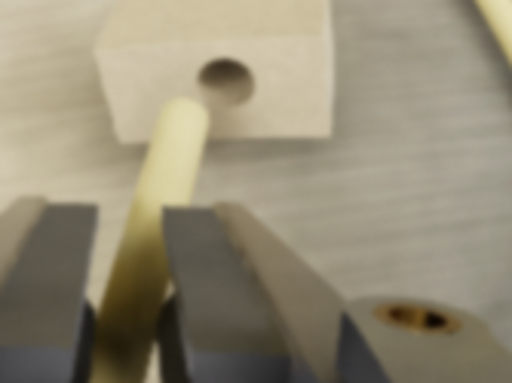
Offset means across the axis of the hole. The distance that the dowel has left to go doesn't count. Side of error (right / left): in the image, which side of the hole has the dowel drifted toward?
Left

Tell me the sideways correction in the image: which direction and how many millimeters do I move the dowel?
Right, 6.0 mm

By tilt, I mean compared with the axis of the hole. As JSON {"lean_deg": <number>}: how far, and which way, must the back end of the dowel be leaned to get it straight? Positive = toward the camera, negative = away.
{"lean_deg": 4}

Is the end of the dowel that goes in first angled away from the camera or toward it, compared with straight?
toward

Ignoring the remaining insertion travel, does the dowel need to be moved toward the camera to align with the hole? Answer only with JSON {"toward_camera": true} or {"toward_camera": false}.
{"toward_camera": true}

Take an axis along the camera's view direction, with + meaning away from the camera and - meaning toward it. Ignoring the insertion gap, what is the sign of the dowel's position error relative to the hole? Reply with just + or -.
+

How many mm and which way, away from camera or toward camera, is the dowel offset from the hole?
3.6 mm away from the camera.
